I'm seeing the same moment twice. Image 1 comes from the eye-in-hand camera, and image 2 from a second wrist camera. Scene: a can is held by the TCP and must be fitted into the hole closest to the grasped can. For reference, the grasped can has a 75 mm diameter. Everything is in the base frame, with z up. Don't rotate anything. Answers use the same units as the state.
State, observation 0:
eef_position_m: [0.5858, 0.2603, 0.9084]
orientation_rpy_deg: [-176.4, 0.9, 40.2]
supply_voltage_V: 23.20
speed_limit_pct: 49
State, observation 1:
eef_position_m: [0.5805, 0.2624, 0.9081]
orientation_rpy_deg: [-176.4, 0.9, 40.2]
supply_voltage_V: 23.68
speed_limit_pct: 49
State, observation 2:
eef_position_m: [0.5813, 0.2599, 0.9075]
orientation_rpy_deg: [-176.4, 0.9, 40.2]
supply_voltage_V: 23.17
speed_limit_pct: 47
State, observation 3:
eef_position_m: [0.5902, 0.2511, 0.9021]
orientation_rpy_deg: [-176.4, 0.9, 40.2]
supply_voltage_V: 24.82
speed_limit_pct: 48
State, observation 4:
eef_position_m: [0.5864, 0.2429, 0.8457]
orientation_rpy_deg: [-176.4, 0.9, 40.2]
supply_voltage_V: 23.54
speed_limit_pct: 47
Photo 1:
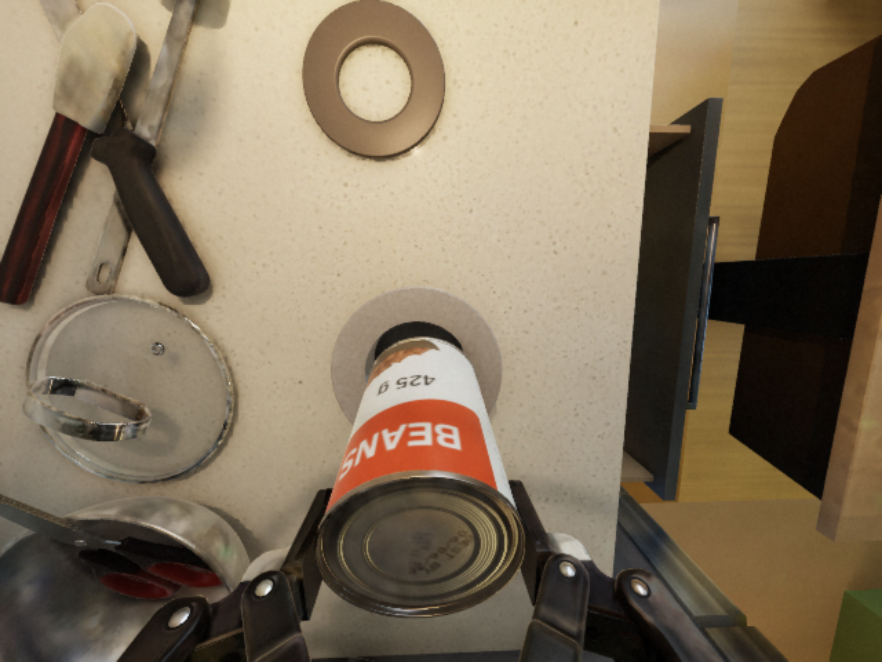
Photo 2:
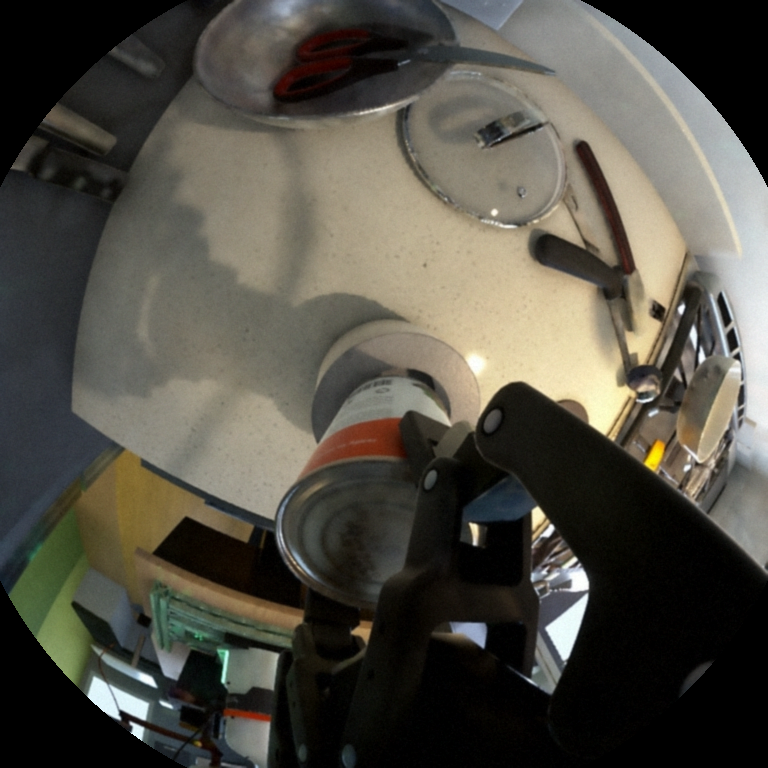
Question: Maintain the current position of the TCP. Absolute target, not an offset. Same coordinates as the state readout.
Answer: [0.5864, 0.2429, 0.8457]
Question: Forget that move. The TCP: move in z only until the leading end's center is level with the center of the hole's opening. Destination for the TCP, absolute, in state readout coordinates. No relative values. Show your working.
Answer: Now at [0.5864, 0.2429, 0.8457]
Move by [0.0000, 0.0000, -0.0125]
x: 0.5864 + 0.0000 = 0.5864
y: 0.2429 + 0.0000 = 0.2429
z: 0.8457 - 0.0125 = 0.8332
Final answer: [0.5864, 0.2429, 0.8332]
